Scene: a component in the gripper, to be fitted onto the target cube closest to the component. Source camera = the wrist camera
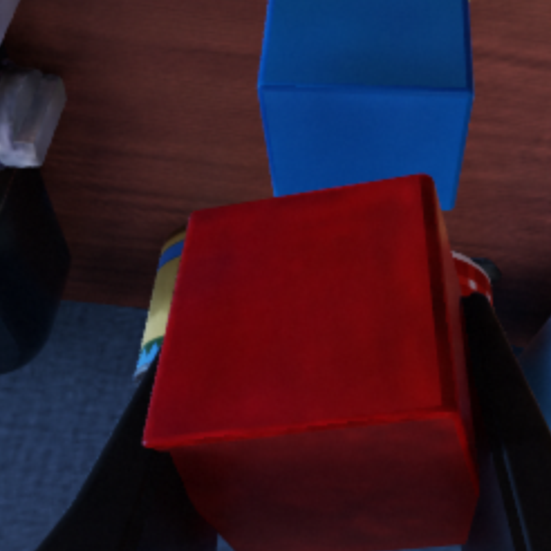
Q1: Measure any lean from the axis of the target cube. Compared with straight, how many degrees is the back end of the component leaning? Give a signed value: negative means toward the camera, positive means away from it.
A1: -10°
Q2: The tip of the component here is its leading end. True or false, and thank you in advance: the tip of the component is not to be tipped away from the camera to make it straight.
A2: True
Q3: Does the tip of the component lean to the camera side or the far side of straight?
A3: It leans to the far side, by 10°.
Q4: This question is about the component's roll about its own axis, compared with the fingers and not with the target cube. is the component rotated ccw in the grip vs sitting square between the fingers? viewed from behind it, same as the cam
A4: yes
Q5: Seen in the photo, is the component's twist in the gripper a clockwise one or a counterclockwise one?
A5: It's a counterclockwise twist.
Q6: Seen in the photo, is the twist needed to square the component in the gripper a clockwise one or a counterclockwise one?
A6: It's a clockwise twist.
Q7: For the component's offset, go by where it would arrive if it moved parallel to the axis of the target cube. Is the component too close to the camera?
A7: Yes.
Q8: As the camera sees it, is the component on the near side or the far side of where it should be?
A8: the near side
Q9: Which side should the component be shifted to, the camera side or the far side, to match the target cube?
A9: The far side, 3.1 mm.
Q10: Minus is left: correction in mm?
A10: 2.7 mm
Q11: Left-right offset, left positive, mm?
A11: 2.7 mm
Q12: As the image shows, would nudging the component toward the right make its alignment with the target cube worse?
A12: No
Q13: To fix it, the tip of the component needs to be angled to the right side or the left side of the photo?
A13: It needs to be angled to the right side.
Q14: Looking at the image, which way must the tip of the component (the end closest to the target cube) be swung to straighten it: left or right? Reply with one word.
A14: right
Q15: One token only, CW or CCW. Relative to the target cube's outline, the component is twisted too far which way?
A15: CCW
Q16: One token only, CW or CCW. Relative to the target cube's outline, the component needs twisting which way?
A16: CW
